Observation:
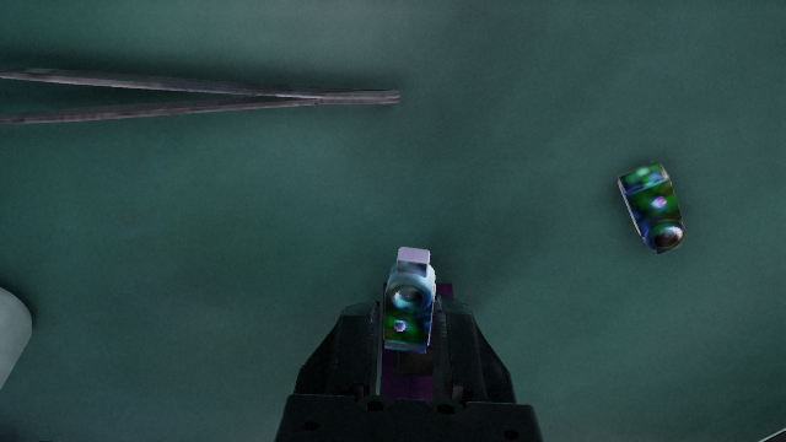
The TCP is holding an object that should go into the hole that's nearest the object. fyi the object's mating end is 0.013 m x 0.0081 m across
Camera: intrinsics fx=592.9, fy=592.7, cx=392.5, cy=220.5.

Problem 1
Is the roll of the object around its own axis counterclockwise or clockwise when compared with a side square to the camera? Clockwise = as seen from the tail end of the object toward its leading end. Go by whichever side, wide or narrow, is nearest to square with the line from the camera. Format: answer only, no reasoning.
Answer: Clockwise
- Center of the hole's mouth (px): x=421, y=361
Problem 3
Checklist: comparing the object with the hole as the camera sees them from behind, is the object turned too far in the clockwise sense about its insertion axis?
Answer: Yes
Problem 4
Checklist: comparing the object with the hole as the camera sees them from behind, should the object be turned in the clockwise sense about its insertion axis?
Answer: No
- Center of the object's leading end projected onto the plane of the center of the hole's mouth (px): x=405, y=360
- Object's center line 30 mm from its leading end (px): x=412, y=266
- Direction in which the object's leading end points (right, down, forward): [-0.04, 0.76, 0.65]
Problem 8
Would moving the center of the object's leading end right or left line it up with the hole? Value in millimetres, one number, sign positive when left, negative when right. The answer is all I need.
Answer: -4.6
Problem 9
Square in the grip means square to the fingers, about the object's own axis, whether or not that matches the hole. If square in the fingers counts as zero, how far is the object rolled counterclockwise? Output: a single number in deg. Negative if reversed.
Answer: -6
